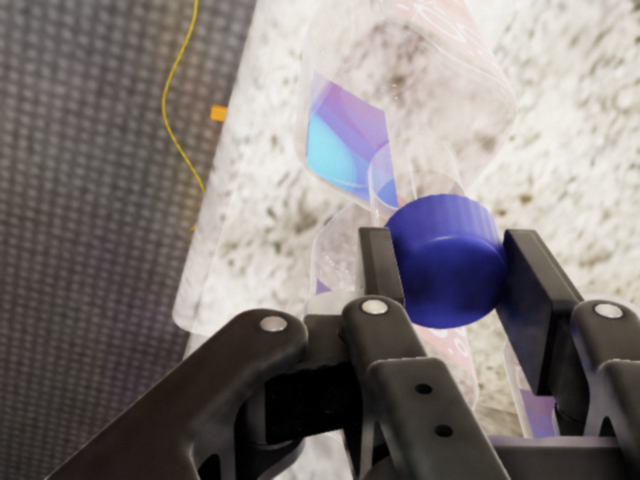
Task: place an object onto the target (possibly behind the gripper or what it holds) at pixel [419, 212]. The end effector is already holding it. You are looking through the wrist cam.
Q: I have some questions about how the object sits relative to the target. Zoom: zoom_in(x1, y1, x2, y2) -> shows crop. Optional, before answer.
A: zoom_in(300, 50, 550, 300)
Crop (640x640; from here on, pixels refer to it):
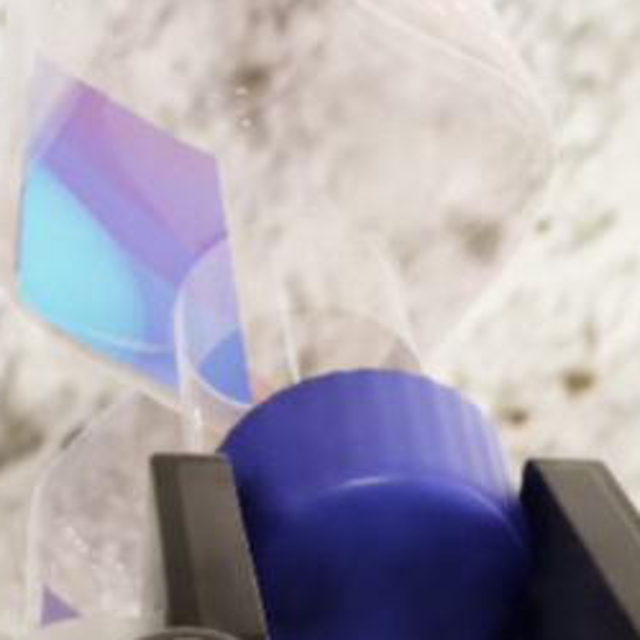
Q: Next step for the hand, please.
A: Shift the object 3.2 mm to the left and 4.2 mm toward the viewer. Then slide it straight on.
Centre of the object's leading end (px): (355, 498)
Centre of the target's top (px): (306, 415)
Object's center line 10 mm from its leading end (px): (368, 559)
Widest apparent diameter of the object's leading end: 311 px
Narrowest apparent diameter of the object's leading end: 245 px
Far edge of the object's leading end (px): (378, 613)
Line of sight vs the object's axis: 37 degrees
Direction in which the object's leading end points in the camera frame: [0.01, -0.59, 0.81]
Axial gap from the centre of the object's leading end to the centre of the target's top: 10.4 mm
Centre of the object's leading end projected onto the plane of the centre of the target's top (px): (343, 442)
